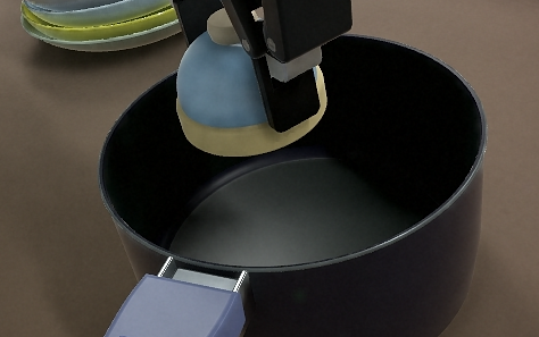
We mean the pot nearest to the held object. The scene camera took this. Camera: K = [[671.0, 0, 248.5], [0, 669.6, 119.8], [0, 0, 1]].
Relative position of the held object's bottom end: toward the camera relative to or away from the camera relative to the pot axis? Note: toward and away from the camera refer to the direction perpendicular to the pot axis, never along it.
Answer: away
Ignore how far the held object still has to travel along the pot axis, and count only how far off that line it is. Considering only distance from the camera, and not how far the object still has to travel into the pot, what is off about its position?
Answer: It is too far from the camera
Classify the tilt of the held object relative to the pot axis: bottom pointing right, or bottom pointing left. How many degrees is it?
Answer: right, 2 degrees
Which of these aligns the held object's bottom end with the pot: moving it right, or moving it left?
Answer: right
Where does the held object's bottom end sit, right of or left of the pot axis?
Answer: left
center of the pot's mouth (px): (285,126)
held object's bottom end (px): (254,110)
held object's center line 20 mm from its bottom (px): (244,72)
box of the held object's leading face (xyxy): [182, 70, 326, 157]
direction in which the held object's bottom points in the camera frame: [0.20, 0.80, 0.57]
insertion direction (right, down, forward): [0.17, 0.81, 0.56]
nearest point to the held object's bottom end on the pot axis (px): (282,110)
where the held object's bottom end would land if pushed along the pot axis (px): (257,125)
